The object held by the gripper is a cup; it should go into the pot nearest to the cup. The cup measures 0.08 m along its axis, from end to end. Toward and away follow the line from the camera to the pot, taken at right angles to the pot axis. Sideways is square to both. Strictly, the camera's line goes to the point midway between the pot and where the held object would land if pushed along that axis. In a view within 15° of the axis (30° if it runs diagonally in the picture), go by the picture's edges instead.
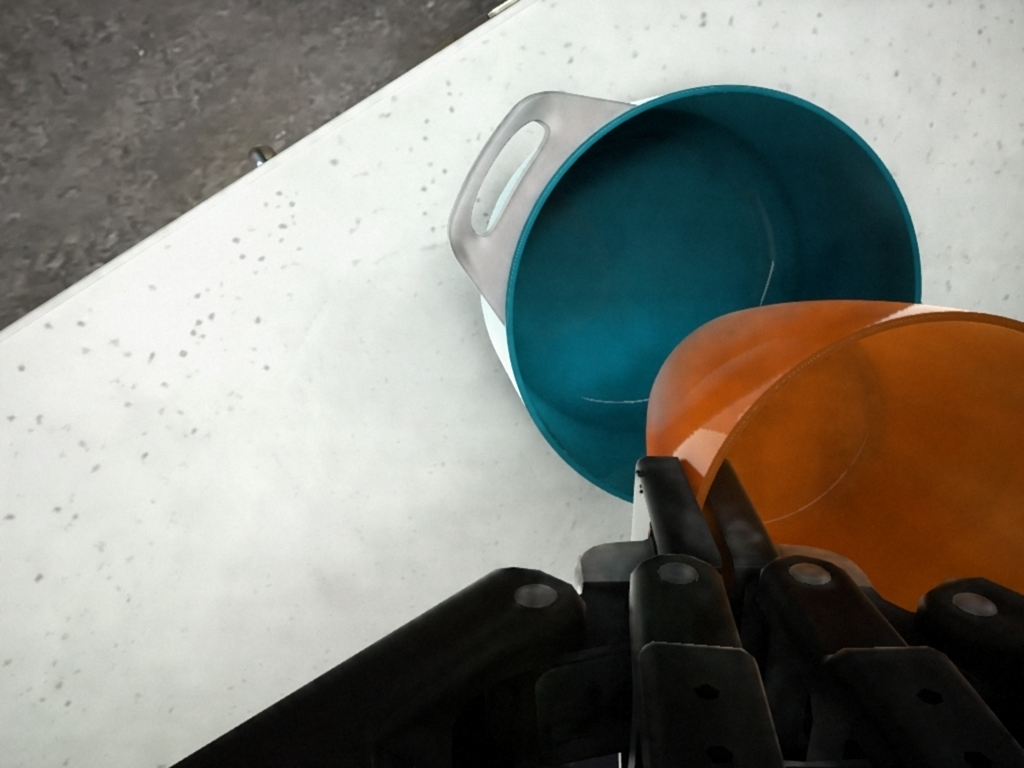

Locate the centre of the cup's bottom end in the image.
(748, 411)
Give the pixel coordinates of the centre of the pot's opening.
(720, 311)
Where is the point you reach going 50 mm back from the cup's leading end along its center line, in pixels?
(842, 488)
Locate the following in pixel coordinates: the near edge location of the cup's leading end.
(661, 363)
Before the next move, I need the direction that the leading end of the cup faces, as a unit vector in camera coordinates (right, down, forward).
[-0.13, -0.26, 0.96]
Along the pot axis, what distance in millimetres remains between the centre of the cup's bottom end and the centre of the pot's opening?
32 mm
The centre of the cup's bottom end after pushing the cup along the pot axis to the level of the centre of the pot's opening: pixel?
(701, 379)
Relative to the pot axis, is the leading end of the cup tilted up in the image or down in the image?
up
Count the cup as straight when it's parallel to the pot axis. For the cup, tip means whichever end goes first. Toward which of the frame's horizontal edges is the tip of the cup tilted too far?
Toward the top edge
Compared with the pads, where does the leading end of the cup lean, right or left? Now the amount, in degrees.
left, 7°
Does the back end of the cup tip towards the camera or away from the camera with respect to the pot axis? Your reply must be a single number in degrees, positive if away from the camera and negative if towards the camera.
-1
